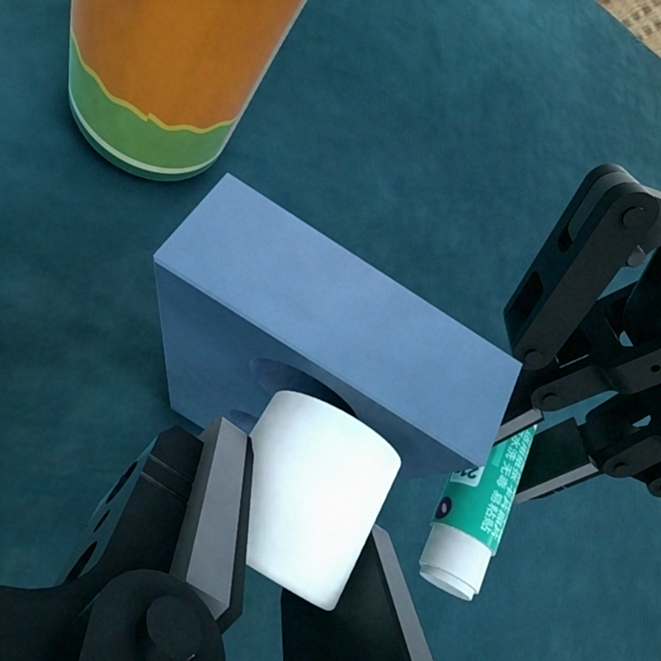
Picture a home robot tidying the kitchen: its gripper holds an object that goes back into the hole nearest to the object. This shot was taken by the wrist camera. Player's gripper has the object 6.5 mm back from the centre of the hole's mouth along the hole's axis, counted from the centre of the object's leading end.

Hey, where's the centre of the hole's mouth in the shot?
(302, 396)
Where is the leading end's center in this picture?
(335, 430)
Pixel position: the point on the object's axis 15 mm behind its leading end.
(293, 509)
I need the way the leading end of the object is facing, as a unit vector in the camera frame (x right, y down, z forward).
[0.47, -0.78, 0.41]
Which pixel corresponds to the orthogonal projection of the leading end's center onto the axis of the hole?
(286, 423)
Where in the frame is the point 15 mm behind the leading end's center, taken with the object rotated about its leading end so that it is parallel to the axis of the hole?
(293, 509)
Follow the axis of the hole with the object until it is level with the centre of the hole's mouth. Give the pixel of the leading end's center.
(352, 400)
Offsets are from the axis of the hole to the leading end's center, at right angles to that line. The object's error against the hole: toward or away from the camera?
Toward
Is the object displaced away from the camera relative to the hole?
No
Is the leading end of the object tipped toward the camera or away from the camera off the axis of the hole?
toward
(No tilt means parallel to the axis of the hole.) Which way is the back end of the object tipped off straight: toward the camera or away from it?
The back end is tipped away from the camera.
